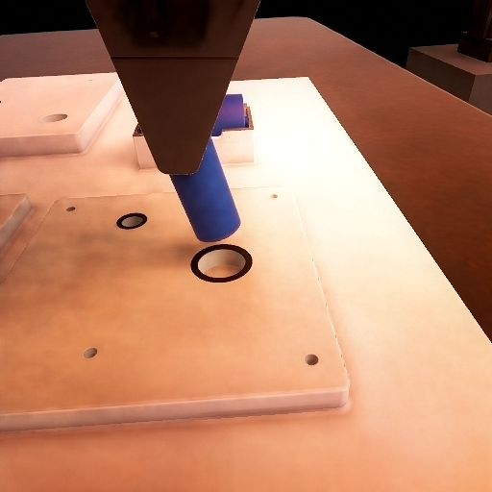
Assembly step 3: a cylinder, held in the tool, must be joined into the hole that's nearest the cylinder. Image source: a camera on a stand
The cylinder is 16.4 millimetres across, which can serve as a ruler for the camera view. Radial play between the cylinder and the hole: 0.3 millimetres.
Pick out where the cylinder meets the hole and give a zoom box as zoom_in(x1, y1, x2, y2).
zoom_in(140, 140, 310, 310)
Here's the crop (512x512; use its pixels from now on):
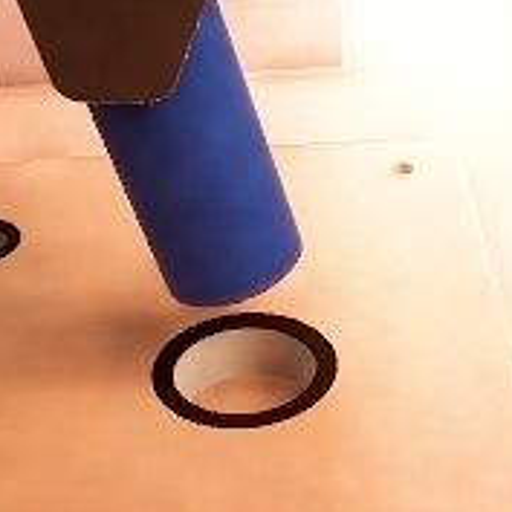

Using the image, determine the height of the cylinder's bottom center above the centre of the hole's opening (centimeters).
1.26

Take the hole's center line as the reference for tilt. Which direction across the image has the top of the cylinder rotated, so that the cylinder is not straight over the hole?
Left

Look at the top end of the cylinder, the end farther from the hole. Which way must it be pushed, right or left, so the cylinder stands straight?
Right

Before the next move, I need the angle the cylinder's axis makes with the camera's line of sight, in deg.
59

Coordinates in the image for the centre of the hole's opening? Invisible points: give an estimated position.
(244, 366)

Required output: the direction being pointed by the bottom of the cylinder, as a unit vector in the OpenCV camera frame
[0.28, 0.78, 0.57]

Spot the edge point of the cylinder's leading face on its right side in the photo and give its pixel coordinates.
(304, 245)

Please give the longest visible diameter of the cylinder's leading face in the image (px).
143

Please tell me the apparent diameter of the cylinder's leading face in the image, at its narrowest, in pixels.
73

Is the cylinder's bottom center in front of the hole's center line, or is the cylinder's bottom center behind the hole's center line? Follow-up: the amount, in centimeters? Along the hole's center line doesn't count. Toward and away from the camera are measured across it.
0.28 cm behind

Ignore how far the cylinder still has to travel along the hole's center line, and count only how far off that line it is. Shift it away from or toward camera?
Toward

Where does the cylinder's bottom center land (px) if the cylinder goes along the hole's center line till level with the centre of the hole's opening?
(244, 352)

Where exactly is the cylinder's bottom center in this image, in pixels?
(236, 266)

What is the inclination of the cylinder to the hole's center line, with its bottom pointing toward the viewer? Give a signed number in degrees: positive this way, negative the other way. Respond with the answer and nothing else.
2
